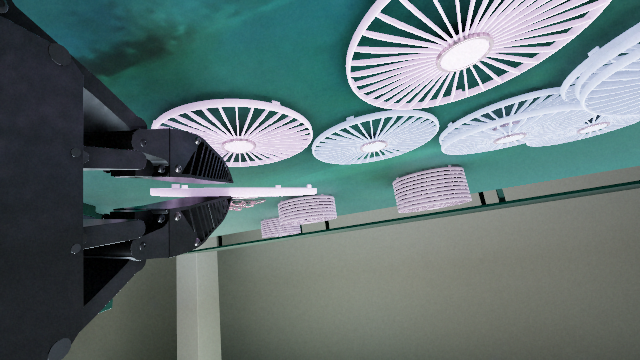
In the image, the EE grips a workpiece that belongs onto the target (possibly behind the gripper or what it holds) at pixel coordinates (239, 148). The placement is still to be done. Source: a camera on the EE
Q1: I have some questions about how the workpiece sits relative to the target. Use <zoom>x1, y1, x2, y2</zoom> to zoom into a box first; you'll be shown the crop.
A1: <zoom>110, 90, 320, 300</zoom>
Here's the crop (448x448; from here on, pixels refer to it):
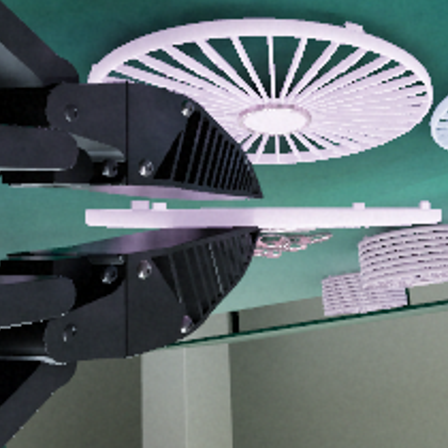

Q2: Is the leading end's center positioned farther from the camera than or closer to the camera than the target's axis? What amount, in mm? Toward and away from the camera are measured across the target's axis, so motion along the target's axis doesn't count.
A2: Can't tell exactly from this view: probably between 3.0 mm closer and 8.0 mm farther. A closer look or another angle would help.

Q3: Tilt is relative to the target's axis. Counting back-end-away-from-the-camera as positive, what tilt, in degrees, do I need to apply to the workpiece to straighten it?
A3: -14 degrees

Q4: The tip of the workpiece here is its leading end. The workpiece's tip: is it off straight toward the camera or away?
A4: Toward, by 14°.
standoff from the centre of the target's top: 34.8 mm
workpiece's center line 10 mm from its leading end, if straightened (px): (280, 224)
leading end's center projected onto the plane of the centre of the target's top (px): (273, 127)
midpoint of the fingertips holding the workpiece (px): (221, 212)
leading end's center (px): (278, 202)
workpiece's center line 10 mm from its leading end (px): (278, 225)
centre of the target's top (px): (275, 123)
